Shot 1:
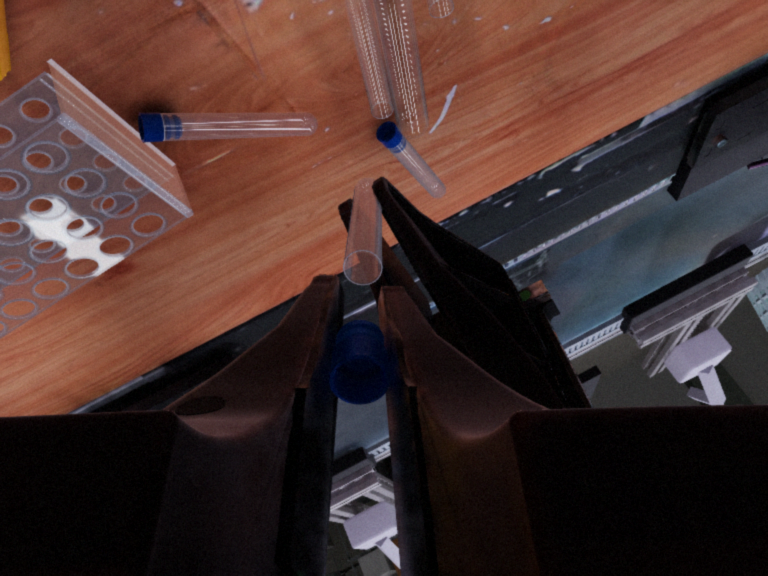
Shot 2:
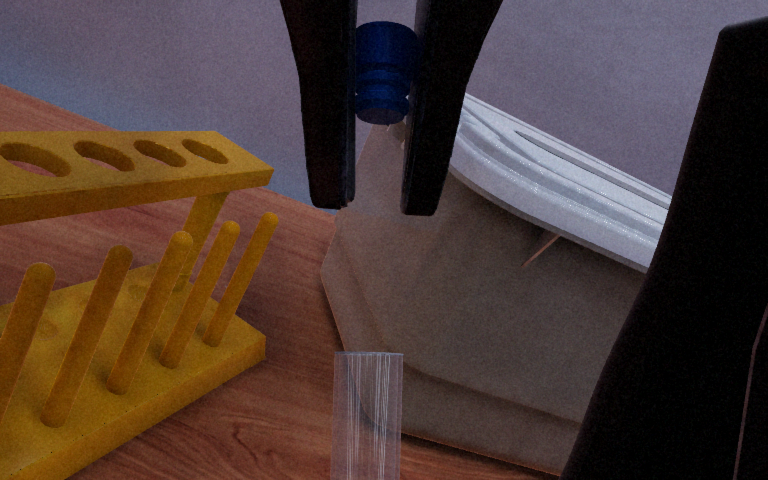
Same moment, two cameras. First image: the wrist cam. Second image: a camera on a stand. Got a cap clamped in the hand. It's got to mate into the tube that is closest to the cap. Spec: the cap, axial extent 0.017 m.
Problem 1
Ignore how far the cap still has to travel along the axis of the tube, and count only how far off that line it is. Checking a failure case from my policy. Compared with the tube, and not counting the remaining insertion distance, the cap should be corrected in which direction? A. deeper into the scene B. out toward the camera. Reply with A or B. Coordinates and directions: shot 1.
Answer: A

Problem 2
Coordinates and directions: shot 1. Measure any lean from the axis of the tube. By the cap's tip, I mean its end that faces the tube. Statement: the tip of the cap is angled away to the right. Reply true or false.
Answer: false
